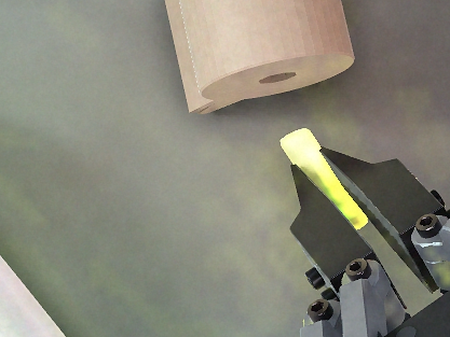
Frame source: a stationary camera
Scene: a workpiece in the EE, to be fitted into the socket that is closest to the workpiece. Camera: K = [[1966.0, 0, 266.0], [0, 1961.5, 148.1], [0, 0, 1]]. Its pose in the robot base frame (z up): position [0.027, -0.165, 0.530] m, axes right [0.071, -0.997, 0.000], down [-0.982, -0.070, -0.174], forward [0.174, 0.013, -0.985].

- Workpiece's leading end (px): x=290, y=133
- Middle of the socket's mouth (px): x=277, y=77
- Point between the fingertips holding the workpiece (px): x=305, y=158
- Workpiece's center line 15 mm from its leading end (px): x=323, y=181
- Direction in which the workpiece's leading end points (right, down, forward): [-0.55, -0.83, -0.07]
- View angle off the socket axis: 78°
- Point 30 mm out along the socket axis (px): x=302, y=188
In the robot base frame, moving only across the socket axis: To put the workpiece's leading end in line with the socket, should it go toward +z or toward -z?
-z
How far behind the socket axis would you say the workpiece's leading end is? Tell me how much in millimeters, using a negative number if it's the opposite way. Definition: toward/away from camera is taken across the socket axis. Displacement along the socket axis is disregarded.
-6
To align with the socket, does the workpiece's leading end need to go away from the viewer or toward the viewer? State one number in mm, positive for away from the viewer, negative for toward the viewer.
6
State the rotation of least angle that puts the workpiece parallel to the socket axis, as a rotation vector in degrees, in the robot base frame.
[-4, 12, -21]
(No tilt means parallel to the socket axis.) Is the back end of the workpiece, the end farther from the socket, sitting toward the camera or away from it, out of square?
Away from it
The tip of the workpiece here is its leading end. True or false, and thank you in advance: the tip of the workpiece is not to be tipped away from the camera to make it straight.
False
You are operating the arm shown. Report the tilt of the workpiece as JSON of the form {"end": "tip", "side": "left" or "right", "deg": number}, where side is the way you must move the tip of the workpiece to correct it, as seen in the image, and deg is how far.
{"end": "tip", "side": "right", "deg": 21}
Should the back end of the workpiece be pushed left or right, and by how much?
Left, 21°
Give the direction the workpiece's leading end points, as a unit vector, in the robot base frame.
[0.77, 0.61, 0.22]
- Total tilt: 25°
